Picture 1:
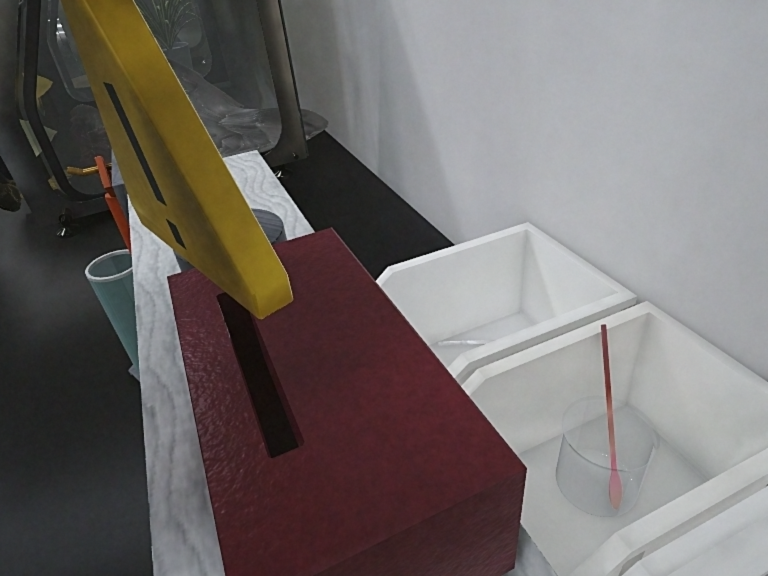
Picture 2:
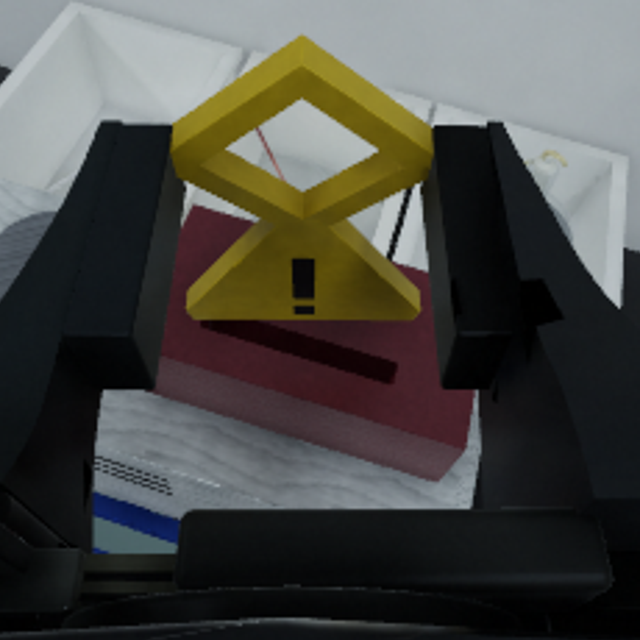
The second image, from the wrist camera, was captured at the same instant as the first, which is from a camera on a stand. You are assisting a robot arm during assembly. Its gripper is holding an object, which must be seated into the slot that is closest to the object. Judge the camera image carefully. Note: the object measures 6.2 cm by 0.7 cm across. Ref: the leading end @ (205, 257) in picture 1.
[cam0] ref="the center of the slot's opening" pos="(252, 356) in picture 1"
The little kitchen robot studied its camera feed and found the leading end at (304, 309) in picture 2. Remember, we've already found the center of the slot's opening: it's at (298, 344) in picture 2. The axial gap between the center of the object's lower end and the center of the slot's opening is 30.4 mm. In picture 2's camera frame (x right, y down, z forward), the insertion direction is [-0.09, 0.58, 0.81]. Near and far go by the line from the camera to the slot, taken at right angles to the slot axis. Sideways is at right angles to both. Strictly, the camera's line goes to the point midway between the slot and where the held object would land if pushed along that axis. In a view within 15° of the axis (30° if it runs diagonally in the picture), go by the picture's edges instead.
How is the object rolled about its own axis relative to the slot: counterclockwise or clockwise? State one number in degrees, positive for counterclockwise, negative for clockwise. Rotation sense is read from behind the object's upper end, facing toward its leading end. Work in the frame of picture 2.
16
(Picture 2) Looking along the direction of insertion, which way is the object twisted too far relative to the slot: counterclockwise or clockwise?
counterclockwise
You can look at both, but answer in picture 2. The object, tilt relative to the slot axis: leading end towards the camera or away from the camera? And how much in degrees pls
3° away
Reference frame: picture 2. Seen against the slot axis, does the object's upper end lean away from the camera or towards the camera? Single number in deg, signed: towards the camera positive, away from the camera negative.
3
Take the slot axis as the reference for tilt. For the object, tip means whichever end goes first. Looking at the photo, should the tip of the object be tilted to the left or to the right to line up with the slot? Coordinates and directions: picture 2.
To the left.
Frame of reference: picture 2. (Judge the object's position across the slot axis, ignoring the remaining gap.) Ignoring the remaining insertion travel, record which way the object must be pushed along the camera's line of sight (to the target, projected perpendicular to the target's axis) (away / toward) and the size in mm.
Away, 3 mm
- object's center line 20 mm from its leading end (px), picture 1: (166, 166)
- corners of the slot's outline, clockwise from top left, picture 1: (215, 295), (241, 287), (305, 444), (269, 459)
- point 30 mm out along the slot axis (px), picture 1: (218, 253)
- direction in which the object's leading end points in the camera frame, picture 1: [0.16, 0.81, 0.57]
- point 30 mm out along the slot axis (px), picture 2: (304, 300)
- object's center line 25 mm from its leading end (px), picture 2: (303, 266)
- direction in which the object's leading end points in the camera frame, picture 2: [-0.03, 0.55, 0.84]
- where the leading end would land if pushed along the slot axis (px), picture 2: (298, 353)
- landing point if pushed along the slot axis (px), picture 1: (242, 362)
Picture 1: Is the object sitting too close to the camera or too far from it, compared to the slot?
Too close
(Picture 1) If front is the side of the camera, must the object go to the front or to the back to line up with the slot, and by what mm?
To the back, 1 mm.
